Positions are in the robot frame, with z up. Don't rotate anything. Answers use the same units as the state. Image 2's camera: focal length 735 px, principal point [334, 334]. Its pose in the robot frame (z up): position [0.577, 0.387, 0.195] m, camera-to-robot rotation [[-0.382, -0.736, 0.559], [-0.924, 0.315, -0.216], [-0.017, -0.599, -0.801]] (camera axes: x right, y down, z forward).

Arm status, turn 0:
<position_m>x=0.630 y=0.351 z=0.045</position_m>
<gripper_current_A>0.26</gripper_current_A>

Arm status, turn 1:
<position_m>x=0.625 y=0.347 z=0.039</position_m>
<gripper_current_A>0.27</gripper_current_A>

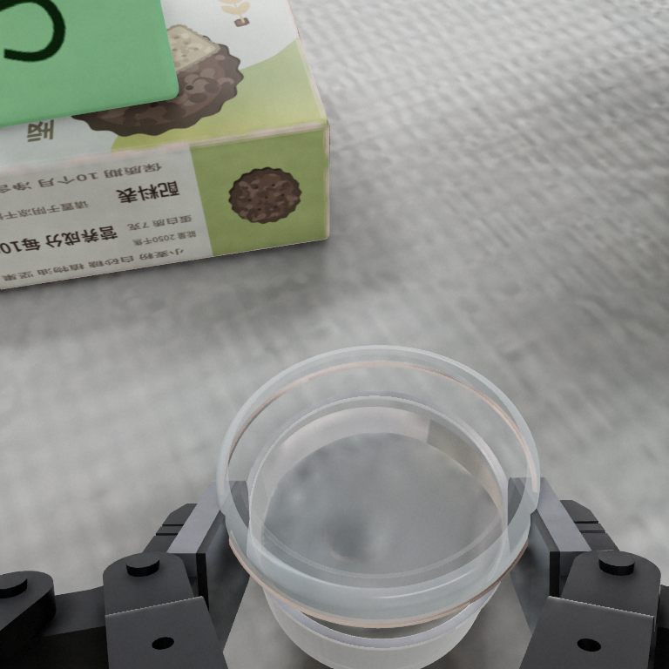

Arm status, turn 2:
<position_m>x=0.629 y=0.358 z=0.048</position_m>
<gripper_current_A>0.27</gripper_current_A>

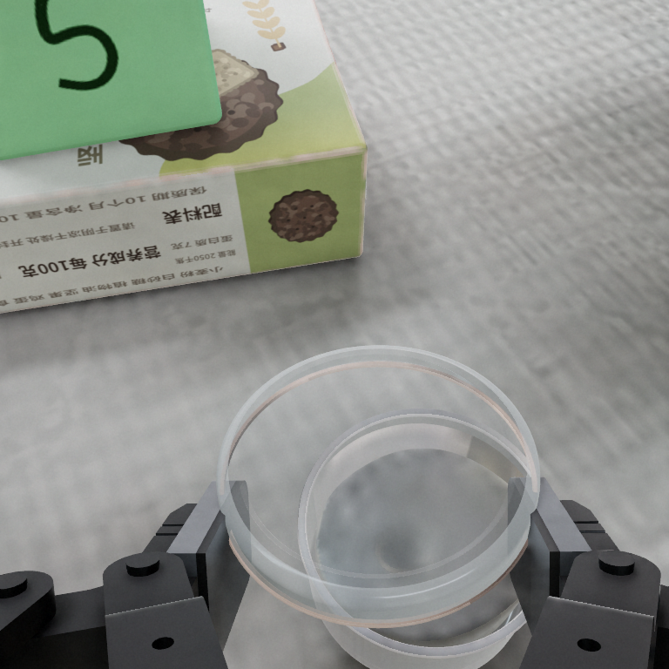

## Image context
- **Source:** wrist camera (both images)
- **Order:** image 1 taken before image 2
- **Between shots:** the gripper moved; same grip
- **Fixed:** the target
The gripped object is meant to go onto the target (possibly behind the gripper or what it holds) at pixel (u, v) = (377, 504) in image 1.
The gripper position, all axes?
x=0.629 y=0.358 z=0.048
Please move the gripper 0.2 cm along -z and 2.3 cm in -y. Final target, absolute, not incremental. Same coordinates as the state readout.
x=0.629 y=0.335 z=0.046
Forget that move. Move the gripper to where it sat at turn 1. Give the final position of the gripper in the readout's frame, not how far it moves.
x=0.625 y=0.347 z=0.039
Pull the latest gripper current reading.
0.27 A
